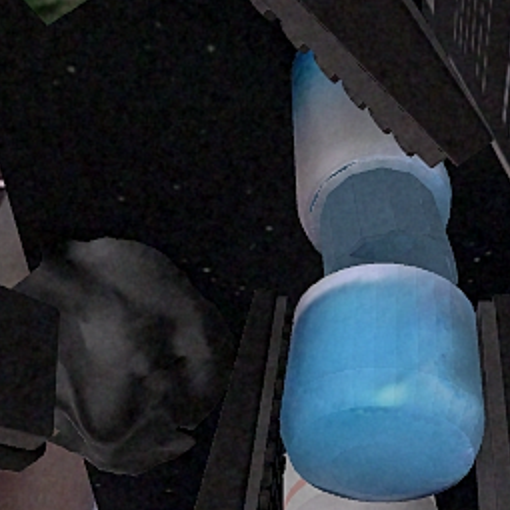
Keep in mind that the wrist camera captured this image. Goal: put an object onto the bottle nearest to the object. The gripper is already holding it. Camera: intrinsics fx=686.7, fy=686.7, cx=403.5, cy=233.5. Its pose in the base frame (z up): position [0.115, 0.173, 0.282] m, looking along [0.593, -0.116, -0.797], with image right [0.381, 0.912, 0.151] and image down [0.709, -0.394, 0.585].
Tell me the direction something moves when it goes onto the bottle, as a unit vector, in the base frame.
[0.00, 0.00, -1.00]

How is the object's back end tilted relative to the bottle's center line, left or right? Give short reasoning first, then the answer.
Leading end at [385, 328]
30 mm back along its center line: [381, 457]
If it were straight, that would be at [407, 446]
The difference has a component of 27.5 px left
At about 5.63 px/mm, that's 27.5 / 5.63 = 4.9 mm
Its back end leans asin(4.9 / 30) = 9° that way, so its leading end points right
Final answer: left

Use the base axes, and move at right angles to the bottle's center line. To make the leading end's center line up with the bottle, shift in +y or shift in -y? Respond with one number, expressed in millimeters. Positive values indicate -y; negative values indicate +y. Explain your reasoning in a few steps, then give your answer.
Move right ≈ 3.7 mm, along [0.26, 0.97, 0.00]
Move away from the camera ≈ 8.4 mm, along [0.97, -0.26, 0.00]
y: 3.7 × 0.97 + 8.4 × -0.26 = 1.4 mm
Final answer: -1.4

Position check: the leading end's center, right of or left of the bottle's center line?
left

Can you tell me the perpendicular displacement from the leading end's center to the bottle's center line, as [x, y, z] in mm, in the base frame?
[9.1, 1.4, 0.0]

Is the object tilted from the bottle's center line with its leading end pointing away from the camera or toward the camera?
toward

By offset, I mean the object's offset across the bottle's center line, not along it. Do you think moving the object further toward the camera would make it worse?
Yes
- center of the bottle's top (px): [393, 284]
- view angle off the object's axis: 50°
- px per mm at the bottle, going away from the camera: 3.1
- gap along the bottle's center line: 22.8 mm
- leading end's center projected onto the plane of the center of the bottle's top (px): [372, 261]
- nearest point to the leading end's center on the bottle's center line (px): [407, 351]
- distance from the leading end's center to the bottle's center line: 9.2 mm
